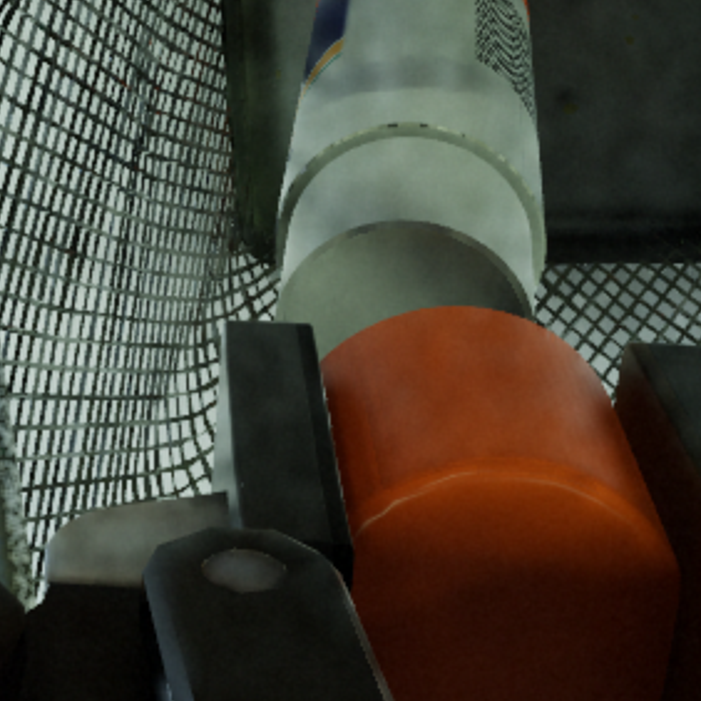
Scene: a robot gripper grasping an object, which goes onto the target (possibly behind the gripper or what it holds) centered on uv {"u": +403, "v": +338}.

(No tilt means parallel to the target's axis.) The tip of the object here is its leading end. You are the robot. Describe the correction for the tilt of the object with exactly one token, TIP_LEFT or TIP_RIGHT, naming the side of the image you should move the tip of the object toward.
TIP_RIGHT

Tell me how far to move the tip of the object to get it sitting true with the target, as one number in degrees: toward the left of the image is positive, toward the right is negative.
-8°

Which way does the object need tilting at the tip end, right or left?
Right

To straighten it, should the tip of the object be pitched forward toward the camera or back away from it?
The tip should be pitched forward toward the camera.

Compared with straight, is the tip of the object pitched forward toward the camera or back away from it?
The tip is pitched back away from the camera.

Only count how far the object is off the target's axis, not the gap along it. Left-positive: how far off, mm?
-4.0 mm

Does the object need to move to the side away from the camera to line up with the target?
Yes

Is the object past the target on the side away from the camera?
No
